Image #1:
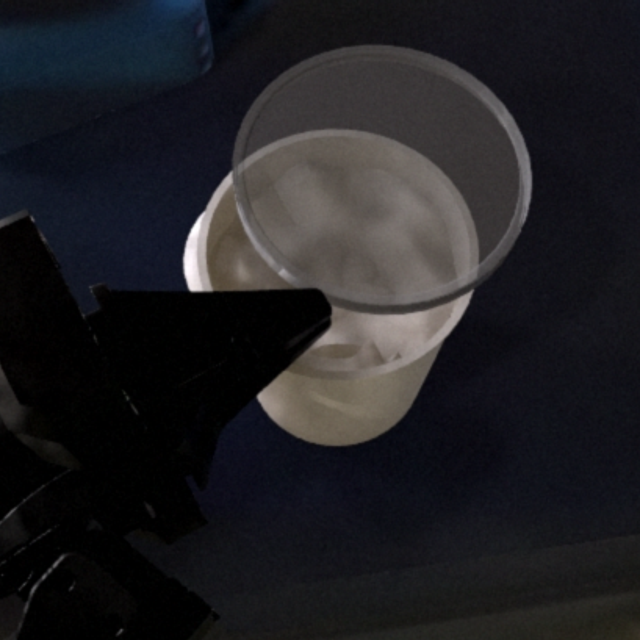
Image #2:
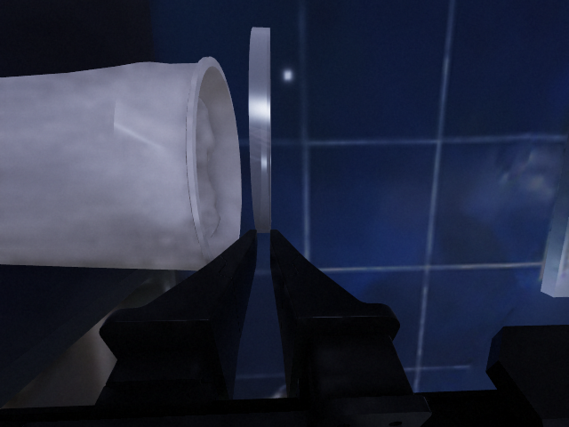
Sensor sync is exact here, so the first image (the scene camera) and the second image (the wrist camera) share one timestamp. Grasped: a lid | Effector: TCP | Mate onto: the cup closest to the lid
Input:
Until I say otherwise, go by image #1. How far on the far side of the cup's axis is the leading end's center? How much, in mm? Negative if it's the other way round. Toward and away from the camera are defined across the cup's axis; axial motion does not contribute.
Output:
22
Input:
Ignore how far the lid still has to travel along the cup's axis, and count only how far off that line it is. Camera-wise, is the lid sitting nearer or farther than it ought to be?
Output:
farther
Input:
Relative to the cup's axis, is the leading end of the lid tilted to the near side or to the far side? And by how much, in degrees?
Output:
1° to the far side
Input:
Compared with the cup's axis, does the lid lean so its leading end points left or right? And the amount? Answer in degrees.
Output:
1° left
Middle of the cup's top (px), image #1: (339, 247)
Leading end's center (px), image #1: (382, 179)
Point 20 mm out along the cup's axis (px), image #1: (340, 222)
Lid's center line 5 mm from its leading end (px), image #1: (383, 172)
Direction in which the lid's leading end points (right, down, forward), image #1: [-0.09, 0.36, 0.93]
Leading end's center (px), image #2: (257, 141)
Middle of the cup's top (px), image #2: (226, 174)
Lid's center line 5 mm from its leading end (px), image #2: (265, 142)
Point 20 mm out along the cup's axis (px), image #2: (262, 173)
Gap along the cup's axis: 16 mm
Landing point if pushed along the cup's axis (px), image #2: (231, 142)
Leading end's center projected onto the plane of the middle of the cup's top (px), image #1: (380, 200)
